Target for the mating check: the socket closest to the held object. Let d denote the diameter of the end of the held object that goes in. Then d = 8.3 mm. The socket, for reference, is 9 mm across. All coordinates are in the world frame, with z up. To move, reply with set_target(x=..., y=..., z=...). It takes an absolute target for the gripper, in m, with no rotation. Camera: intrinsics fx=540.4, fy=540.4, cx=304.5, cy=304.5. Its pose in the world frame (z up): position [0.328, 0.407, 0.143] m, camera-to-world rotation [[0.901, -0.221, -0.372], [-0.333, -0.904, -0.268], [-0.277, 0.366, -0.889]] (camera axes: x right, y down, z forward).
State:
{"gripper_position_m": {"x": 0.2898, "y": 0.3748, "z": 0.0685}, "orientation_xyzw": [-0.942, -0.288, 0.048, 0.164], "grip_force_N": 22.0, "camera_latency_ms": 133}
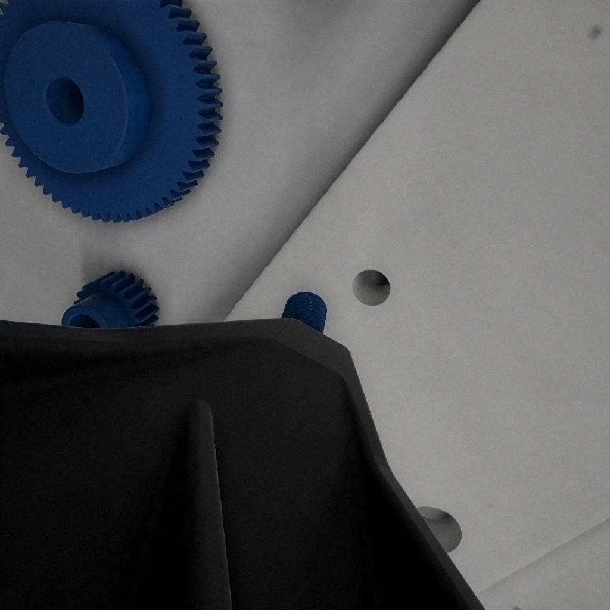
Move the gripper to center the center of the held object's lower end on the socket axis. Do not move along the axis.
set_target(x=0.2962, y=0.3678, z=0.0685)
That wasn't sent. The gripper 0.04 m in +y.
set_target(x=0.2898, y=0.4148, z=0.0685)
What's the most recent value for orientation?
[-0.942, -0.288, 0.048, 0.164]
